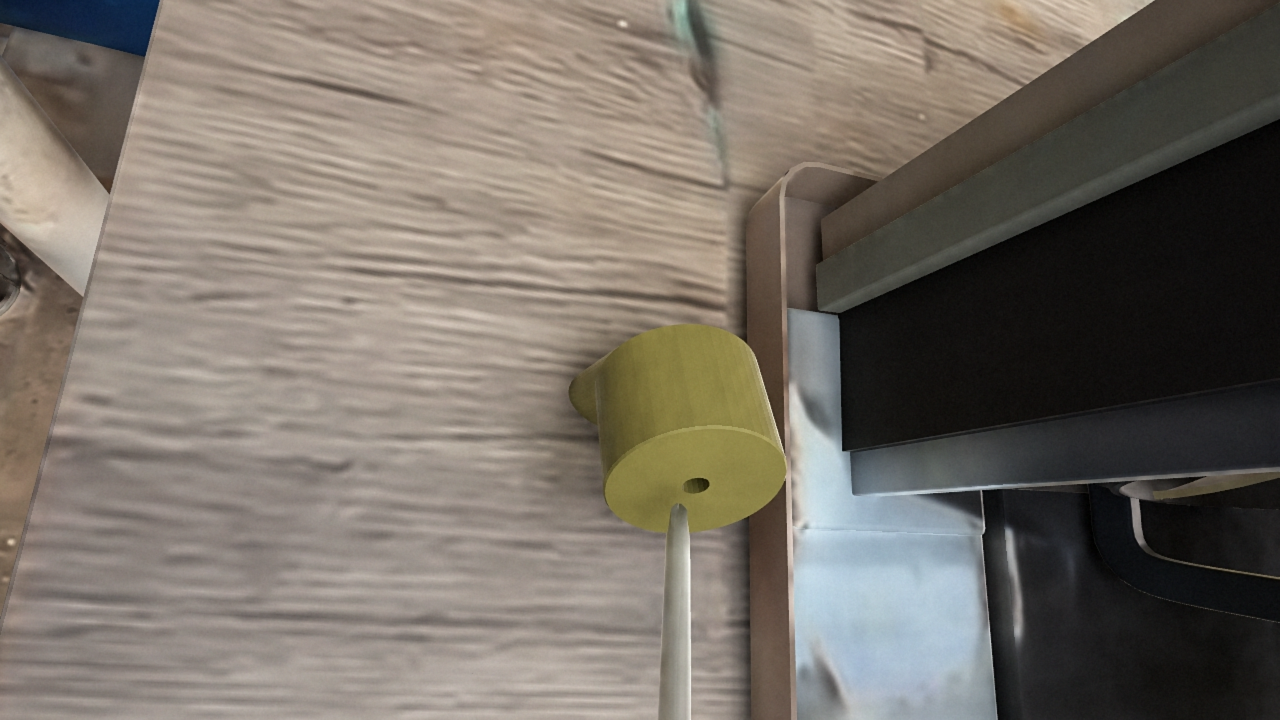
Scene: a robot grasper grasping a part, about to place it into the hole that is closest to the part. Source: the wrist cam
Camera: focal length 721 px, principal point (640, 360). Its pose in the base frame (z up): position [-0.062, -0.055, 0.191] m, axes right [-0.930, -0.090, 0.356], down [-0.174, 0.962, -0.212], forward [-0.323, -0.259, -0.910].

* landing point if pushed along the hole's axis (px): (676, 492)
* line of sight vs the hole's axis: 57 deg
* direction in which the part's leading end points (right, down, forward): [0.06, -0.38, 0.92]
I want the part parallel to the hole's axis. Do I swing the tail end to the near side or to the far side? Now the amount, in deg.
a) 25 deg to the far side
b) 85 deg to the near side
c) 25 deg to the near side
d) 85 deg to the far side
a
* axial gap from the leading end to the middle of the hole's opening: 3 mm
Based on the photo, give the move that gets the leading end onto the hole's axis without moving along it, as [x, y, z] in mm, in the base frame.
[-3.4, -1.6, 2.8]
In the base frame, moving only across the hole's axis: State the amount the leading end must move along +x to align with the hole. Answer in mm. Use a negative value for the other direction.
-3
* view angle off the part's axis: 34 deg
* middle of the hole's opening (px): (695, 485)
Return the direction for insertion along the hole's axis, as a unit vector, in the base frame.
[0.00, -0.86, -0.51]
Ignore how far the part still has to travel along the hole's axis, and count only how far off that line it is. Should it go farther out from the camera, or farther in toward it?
Farther in toward the camera, 1 mm.
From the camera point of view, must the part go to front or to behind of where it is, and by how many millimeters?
To front, 1 mm
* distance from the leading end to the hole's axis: 5 mm
